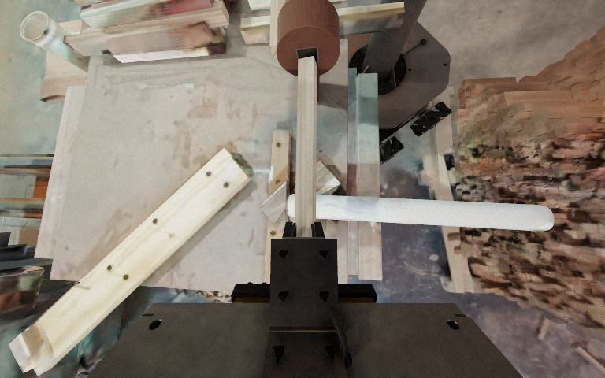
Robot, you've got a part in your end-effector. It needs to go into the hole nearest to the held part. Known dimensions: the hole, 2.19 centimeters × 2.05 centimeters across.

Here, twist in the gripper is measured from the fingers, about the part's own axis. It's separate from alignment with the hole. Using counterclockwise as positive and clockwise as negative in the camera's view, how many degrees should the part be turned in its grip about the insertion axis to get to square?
-15°
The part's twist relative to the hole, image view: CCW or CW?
CCW
